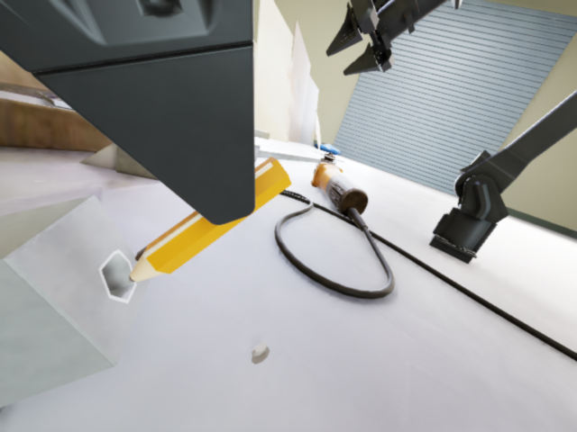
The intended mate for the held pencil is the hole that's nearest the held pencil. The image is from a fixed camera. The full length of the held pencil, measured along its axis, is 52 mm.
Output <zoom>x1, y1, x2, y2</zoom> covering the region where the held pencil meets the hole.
<zoom>20, 120, 270, 370</zoom>
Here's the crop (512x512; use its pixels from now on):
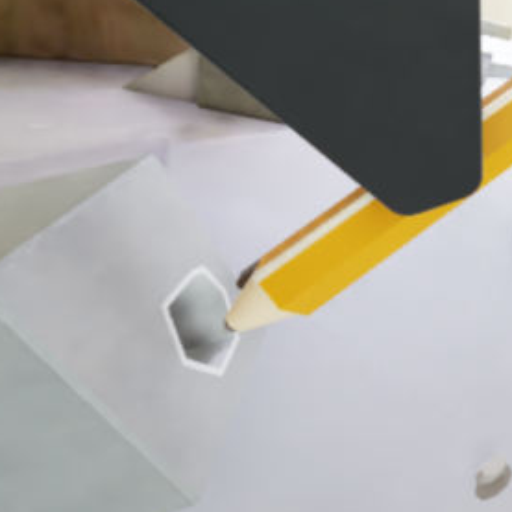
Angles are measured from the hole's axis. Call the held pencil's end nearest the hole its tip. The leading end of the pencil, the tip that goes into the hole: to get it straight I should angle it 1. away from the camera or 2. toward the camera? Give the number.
2
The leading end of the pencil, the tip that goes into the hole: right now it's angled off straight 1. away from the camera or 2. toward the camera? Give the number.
1
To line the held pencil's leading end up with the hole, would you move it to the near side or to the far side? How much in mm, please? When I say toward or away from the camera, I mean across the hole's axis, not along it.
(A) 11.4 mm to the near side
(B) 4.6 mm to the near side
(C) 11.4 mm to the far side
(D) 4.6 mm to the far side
D
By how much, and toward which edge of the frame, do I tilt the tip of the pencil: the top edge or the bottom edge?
21° toward the top edge
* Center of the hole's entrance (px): (205, 320)
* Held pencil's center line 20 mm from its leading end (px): (347, 241)
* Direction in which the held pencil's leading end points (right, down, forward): [-0.80, 0.60, -0.08]
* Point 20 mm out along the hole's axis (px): (352, 277)
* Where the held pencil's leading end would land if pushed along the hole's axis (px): (187, 343)
